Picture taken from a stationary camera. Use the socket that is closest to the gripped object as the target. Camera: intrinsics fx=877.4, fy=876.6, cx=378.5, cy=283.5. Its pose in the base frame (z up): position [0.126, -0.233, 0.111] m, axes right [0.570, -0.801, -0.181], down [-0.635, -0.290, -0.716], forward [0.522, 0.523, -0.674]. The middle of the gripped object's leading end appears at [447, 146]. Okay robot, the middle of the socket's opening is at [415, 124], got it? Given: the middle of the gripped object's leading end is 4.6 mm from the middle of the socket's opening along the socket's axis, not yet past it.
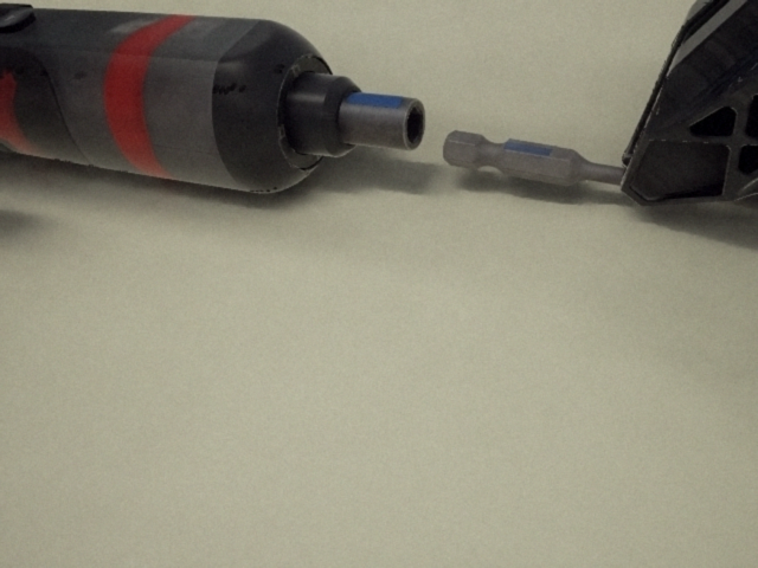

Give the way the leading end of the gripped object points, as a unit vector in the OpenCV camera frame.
[-0.91, -0.22, 0.36]

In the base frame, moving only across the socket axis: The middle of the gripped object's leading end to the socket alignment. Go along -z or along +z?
+z

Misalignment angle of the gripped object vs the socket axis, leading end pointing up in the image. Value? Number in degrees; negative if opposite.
3

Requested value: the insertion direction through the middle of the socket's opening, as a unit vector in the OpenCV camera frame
[-0.89, -0.18, 0.43]

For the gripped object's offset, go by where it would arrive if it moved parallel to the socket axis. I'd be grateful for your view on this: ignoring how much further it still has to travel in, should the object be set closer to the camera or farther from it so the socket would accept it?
closer

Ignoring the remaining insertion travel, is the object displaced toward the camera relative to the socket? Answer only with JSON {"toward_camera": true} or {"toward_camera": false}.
{"toward_camera": false}

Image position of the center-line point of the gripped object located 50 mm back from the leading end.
[705, 190]

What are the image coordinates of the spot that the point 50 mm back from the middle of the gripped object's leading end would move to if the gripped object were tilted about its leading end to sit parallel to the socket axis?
[706, 178]

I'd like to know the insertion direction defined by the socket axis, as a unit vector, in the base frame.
[-0.17, 0.99, 0.00]

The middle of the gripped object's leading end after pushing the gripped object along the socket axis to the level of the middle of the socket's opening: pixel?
[426, 144]

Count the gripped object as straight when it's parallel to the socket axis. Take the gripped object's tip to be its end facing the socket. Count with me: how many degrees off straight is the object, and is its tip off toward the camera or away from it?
4 degrees, toward the camera.

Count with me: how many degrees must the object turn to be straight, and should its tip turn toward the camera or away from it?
4 degrees, away from the camera.
